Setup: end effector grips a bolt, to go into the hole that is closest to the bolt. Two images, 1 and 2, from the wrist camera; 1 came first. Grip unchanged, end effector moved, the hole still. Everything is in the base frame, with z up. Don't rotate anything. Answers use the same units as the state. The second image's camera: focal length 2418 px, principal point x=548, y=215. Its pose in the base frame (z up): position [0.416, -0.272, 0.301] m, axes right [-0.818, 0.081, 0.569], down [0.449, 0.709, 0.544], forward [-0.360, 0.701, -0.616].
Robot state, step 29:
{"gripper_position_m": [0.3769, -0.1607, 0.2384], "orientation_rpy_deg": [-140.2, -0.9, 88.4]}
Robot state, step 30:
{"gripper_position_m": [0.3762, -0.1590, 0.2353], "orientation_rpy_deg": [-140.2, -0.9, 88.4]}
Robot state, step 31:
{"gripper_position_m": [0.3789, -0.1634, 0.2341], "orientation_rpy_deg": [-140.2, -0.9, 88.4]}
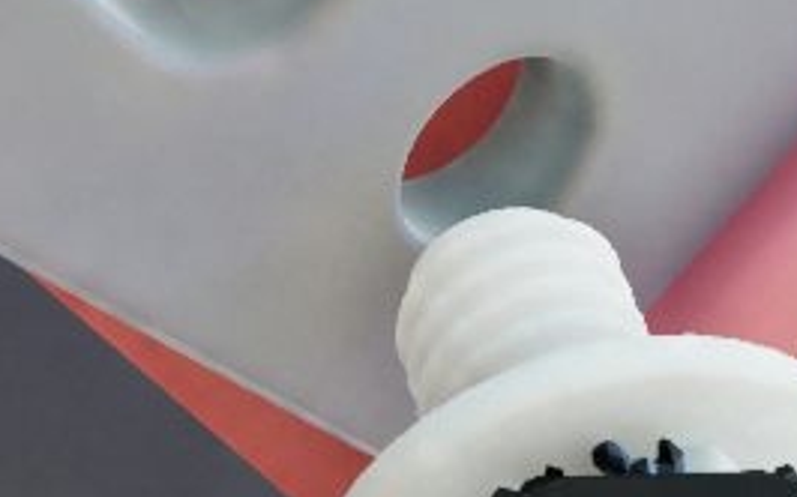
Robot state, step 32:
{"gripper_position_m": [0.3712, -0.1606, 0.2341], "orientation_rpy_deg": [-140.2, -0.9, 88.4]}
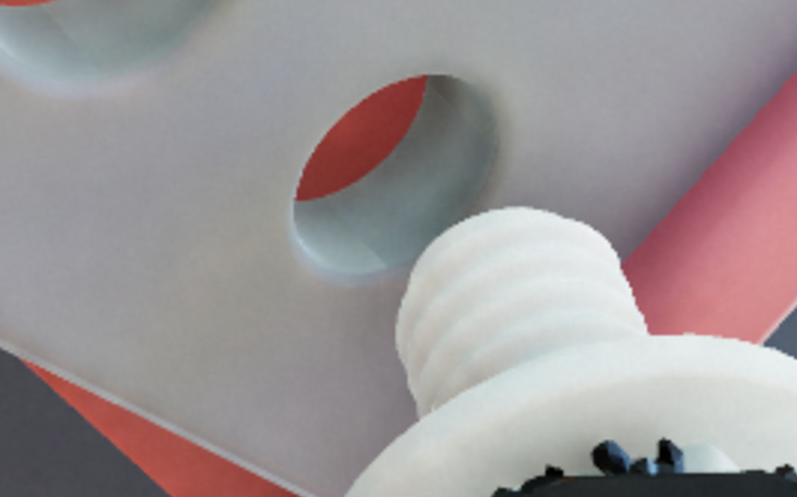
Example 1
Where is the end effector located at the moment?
[0.3712, -0.1606, 0.2341]

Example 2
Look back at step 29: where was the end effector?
[0.3769, -0.1607, 0.2384]
